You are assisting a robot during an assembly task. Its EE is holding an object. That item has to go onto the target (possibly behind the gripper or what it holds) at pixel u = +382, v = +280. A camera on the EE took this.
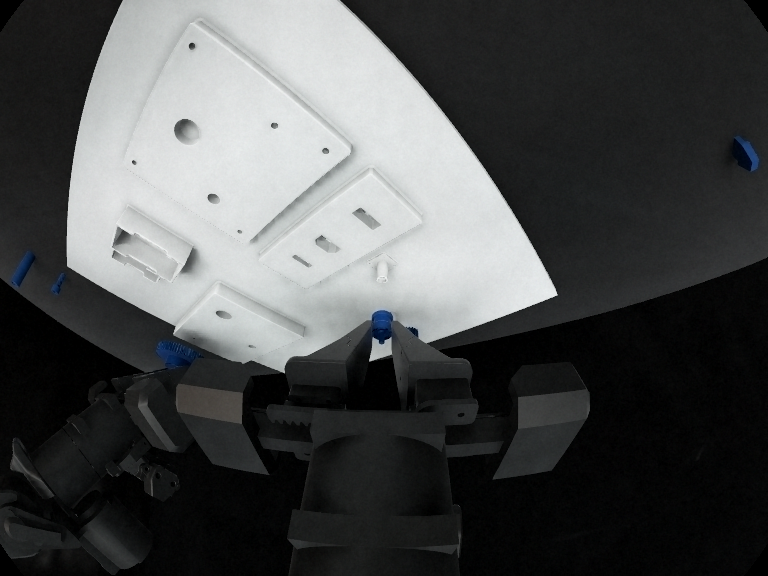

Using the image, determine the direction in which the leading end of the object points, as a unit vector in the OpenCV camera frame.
[0.02, -0.67, 0.74]
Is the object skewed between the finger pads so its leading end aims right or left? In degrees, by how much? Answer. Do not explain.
0 deg
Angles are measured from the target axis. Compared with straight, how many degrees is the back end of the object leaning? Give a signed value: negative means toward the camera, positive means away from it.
-13°
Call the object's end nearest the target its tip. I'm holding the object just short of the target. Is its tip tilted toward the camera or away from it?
Away from the camera.
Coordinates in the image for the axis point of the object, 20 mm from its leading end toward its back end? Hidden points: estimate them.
(381, 340)
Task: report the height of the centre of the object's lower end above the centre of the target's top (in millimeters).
30.9 mm
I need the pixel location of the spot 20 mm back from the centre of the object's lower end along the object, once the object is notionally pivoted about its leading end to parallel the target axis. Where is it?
(381, 344)
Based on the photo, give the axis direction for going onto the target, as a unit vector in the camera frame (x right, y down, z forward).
[0.01, -0.82, 0.58]
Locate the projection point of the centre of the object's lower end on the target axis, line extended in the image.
(381, 317)
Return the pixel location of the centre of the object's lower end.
(382, 317)
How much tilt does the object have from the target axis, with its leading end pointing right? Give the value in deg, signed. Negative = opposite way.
1
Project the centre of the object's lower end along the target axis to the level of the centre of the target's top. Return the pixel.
(383, 280)
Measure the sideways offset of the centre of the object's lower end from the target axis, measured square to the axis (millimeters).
0.7 mm
